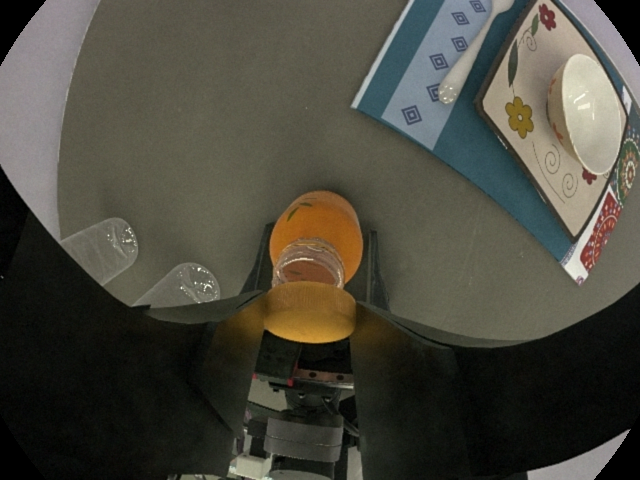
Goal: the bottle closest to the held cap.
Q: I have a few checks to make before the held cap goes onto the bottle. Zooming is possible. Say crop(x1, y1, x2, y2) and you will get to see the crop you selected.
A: crop(220, 210, 370, 360)
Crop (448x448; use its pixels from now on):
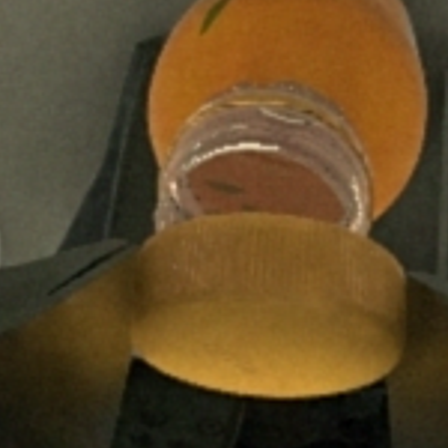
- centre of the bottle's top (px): [255, 236]
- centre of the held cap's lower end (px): [269, 282]
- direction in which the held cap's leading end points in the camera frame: [0.05, -0.75, 0.66]
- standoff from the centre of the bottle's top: 13.5 mm
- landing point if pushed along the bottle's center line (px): [278, 236]

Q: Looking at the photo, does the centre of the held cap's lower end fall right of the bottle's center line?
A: yes

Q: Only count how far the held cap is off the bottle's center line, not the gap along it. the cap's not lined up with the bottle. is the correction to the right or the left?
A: to the left

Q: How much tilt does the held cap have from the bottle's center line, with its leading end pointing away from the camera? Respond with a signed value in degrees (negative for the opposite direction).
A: -27

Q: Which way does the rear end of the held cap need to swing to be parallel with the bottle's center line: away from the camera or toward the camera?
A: toward

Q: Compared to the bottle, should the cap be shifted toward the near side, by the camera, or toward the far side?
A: Toward the far side, 1.0 mm.

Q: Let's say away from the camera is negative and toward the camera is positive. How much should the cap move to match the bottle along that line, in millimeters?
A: -1.0 mm

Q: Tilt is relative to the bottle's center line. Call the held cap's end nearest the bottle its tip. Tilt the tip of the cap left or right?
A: Right
